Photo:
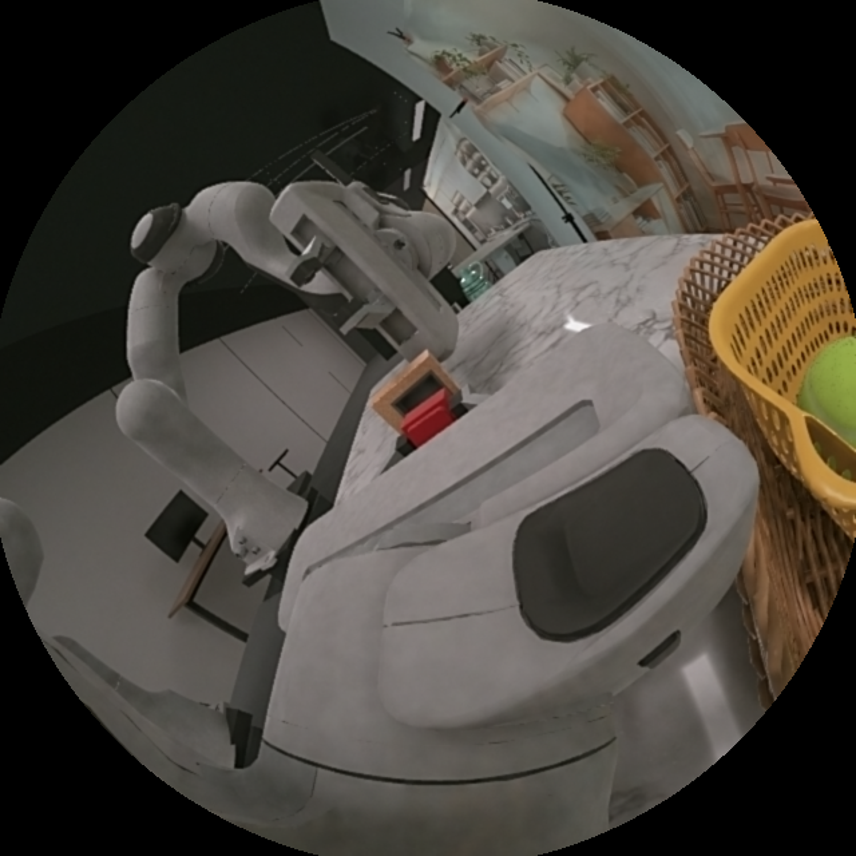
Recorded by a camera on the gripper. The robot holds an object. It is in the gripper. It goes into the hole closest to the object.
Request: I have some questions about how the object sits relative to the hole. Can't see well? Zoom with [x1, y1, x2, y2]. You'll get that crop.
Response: [350, 330, 490, 470]
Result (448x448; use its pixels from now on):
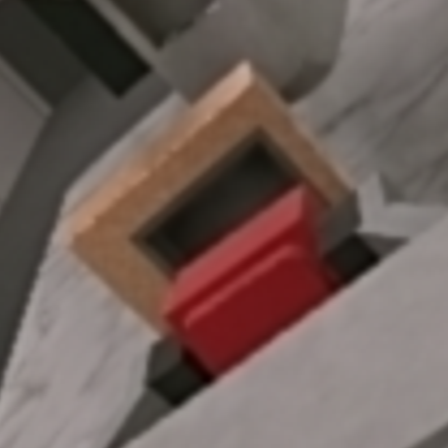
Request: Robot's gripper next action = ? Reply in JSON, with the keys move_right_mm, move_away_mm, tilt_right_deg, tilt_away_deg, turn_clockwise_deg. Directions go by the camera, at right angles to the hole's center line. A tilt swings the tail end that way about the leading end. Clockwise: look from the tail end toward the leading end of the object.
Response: {"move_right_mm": -6.3, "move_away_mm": 0.9, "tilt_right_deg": 9, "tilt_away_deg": 2, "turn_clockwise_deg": -2}
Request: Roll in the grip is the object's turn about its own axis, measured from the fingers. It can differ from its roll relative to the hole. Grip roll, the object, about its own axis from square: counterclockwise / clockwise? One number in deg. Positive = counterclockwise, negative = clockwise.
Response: -2
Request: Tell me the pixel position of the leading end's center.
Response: (290, 289)
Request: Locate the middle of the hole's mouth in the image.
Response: (250, 243)
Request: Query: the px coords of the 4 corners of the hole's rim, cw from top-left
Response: (142, 239), (258, 139), (356, 248), (243, 339)
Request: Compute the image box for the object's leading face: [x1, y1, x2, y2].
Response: [177, 181, 403, 387]
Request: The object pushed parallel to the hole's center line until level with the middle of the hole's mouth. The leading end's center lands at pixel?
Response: (277, 234)
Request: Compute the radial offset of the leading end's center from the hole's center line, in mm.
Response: 6.4
